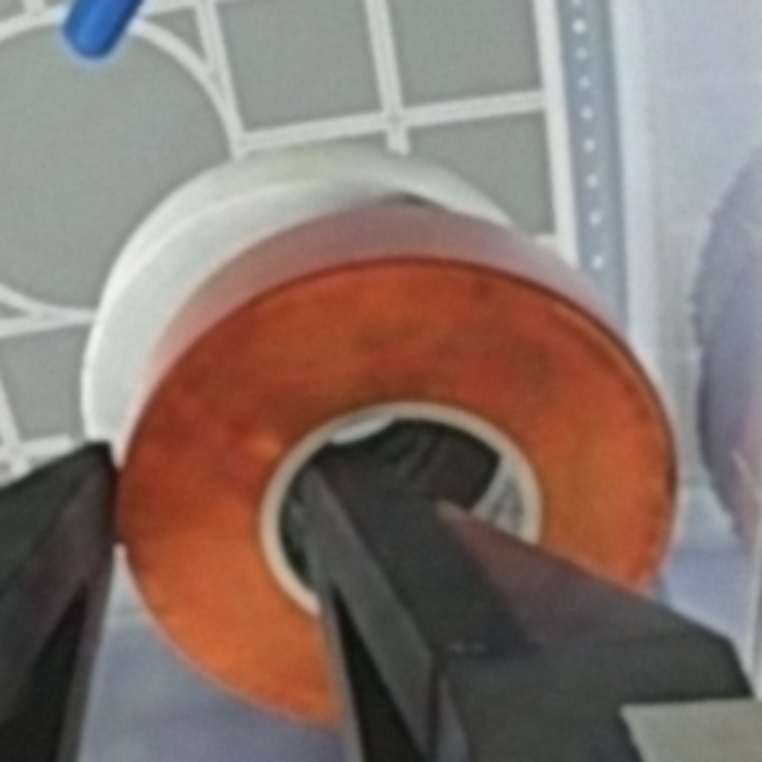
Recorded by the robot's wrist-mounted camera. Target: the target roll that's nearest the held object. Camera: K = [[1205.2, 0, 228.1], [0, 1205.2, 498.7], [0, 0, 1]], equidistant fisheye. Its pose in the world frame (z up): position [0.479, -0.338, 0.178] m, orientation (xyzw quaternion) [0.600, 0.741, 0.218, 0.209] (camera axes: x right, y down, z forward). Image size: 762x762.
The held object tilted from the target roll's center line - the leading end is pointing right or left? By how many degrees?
Left, 0.4°
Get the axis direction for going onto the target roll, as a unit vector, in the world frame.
[0.00, 0.00, -1.00]
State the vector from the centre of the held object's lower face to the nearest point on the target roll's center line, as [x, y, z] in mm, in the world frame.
[2.7, -8.1, 0.0]
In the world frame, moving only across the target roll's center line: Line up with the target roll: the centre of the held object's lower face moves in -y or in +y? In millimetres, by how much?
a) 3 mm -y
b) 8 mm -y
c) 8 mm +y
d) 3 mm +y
b
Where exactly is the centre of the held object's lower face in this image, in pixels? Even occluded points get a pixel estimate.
(391, 450)
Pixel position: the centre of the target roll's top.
(329, 413)
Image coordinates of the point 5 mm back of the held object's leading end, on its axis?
(394, 469)
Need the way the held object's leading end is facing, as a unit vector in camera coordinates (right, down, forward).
[0.04, -0.56, 0.83]
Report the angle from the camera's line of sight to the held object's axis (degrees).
31.7°
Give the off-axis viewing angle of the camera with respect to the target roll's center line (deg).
30.9°
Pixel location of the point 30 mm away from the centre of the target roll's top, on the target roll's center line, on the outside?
(334, 534)
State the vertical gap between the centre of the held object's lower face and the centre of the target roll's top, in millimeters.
11 mm
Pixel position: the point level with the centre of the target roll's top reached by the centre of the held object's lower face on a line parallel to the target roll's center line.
(386, 409)
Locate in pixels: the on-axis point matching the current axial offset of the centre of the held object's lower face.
(331, 454)
